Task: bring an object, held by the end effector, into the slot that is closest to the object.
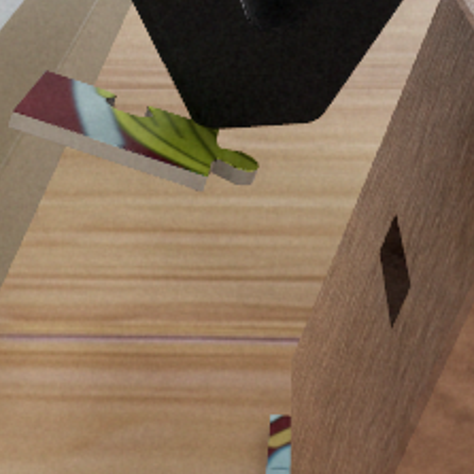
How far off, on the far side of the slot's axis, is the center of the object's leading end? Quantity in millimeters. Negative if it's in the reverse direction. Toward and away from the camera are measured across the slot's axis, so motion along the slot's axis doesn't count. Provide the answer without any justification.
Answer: -0.9

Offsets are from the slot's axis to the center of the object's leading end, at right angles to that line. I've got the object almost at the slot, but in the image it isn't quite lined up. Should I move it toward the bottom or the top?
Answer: bottom

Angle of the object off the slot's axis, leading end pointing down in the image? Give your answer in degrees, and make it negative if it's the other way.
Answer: 0

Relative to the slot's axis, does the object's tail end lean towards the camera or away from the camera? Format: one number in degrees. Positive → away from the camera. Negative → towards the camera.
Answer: 1

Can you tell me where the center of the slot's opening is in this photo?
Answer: (393, 267)

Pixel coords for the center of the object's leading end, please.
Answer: (256, 173)

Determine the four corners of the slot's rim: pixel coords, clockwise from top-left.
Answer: (396, 212), (411, 285), (391, 330), (379, 251)

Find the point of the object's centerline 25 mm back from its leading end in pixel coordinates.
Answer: (28, 97)

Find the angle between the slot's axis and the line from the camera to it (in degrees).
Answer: 77°

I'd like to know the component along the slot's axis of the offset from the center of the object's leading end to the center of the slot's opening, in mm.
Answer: 17.1 mm

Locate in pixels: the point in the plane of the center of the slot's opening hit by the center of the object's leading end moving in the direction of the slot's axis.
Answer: (409, 226)

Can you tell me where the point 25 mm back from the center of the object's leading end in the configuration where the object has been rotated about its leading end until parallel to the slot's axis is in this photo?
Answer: (29, 95)
